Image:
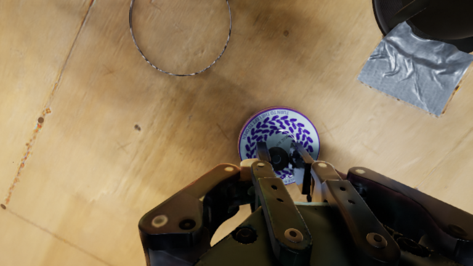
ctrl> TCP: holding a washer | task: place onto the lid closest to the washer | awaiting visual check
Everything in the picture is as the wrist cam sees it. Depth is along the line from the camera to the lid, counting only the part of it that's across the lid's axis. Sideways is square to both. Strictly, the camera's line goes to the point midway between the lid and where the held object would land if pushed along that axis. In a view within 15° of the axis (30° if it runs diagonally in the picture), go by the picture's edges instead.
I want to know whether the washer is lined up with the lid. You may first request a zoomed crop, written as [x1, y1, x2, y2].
[170, 90, 320, 240]
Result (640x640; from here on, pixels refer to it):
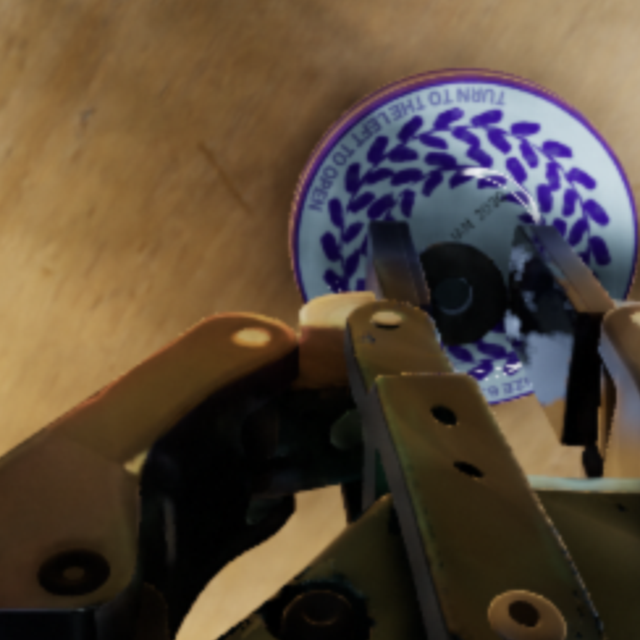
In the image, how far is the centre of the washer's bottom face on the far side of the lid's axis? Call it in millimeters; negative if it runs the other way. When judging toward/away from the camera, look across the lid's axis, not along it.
6
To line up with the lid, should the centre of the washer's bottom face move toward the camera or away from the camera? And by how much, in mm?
Toward, 6 mm
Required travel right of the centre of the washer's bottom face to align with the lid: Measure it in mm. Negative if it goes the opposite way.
5
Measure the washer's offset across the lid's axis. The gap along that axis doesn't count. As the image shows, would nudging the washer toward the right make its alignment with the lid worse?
No
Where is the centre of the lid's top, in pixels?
[461, 246]
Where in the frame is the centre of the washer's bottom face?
[450, 291]
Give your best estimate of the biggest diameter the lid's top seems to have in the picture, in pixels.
271 px
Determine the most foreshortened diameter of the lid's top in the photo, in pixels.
256 px
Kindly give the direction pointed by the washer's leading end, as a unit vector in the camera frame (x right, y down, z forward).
[0.01, -0.19, 0.98]
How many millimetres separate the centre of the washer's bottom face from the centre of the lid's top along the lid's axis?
5 mm
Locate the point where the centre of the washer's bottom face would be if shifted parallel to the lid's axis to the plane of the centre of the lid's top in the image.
[447, 282]
